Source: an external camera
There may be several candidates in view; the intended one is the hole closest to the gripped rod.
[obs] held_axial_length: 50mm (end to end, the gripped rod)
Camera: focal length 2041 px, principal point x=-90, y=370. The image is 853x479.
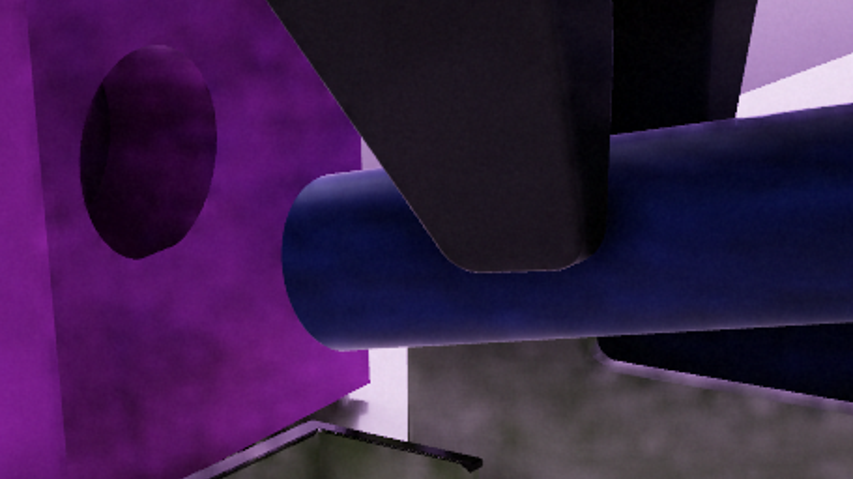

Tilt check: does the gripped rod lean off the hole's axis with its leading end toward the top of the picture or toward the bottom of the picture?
Down
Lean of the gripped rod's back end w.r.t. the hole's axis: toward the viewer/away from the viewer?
Toward
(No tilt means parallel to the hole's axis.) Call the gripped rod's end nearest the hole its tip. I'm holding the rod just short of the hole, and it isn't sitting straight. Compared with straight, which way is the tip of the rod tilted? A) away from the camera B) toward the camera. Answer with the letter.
A
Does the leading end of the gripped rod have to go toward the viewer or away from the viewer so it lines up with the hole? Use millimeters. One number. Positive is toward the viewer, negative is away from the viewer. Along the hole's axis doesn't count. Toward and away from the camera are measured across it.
+1.3
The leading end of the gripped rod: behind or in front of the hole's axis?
Behind
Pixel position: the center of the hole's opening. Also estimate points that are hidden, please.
x=150, y=153
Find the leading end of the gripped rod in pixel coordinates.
x=331, y=263
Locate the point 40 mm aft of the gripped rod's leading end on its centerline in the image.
x=795, y=218
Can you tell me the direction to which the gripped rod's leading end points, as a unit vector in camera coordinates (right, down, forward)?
[-0.65, 0.04, 0.76]
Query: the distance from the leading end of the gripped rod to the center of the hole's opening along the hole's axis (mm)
20.1 mm
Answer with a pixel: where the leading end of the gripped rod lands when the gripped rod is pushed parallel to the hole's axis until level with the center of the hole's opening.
x=148, y=235
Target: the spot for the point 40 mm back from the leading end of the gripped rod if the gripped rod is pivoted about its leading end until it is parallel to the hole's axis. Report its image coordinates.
x=804, y=336
